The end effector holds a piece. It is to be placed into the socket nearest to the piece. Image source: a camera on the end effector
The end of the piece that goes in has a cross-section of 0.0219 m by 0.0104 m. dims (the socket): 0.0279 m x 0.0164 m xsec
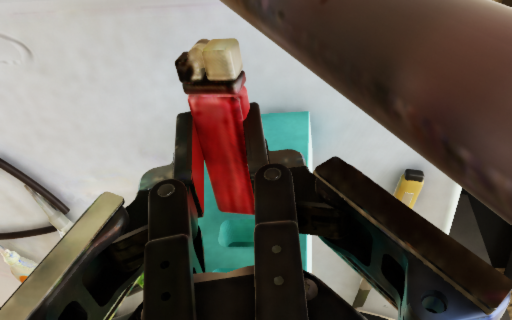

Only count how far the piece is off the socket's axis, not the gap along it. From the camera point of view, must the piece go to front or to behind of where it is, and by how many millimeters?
To front, 4.1 mm
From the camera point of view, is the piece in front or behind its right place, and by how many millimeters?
Behind, 4.1 mm
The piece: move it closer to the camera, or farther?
Closer
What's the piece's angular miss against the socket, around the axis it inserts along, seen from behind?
10 degrees clockwise
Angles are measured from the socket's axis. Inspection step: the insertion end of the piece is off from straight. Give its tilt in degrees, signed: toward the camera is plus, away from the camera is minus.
4°
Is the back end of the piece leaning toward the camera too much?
No
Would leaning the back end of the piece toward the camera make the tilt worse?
No
